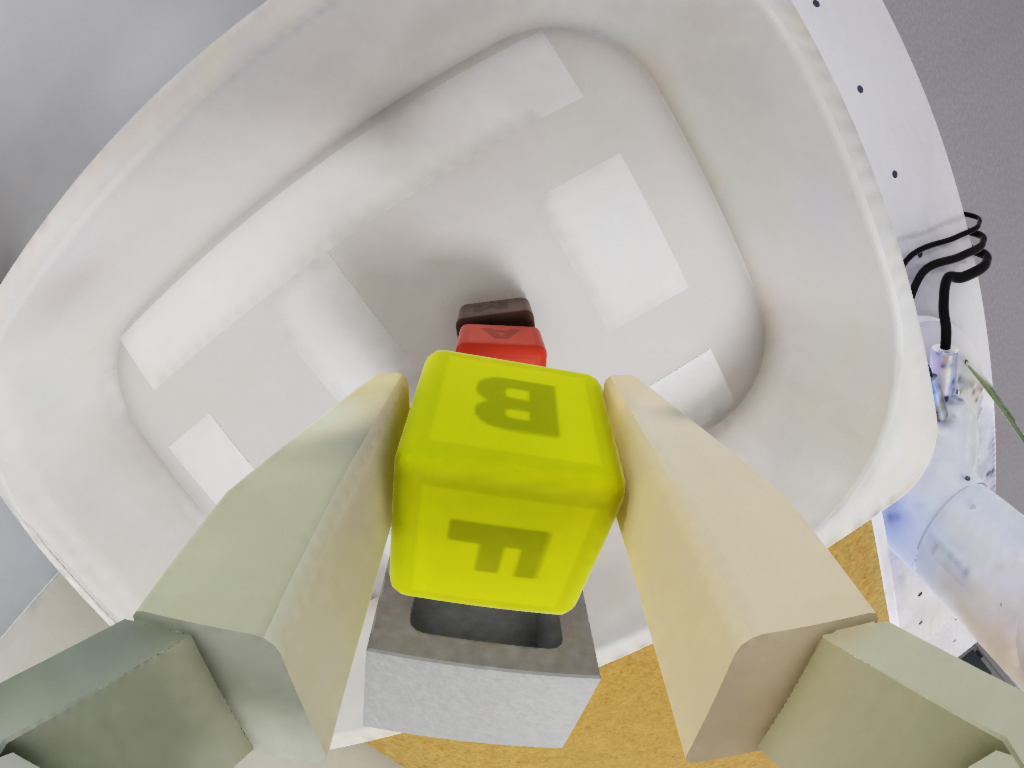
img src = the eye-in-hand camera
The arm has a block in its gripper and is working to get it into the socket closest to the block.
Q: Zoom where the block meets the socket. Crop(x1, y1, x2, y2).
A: crop(280, 258, 790, 768)
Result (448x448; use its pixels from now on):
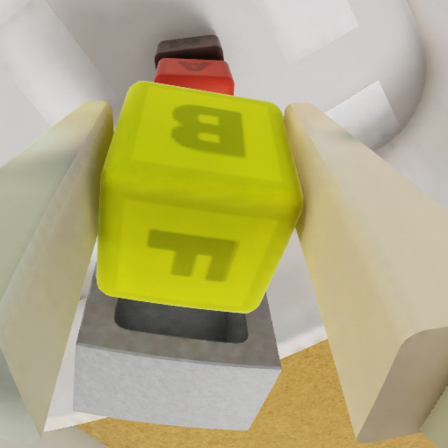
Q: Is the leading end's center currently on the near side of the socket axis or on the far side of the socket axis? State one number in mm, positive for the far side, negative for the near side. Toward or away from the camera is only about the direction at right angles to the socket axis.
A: -17.3
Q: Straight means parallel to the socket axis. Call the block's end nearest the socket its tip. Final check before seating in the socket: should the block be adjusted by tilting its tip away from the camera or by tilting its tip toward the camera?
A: It should be adjusted by tilting its tip 10.7° toward the camera.
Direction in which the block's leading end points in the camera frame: [-0.18, 0.84, 0.51]
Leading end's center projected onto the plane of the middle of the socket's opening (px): (161,329)
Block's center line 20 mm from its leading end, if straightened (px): (198,177)
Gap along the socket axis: 27.7 mm
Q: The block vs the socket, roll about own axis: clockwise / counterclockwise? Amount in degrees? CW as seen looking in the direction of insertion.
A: 0.5° clockwise
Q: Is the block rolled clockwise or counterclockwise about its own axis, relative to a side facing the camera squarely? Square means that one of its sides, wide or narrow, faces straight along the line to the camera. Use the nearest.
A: Counterclockwise
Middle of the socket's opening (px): (182,291)
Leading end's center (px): (180,251)
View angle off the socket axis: 47.8°
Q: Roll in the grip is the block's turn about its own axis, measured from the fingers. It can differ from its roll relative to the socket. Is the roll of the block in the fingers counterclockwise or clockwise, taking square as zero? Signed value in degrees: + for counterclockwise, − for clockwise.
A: -1.4
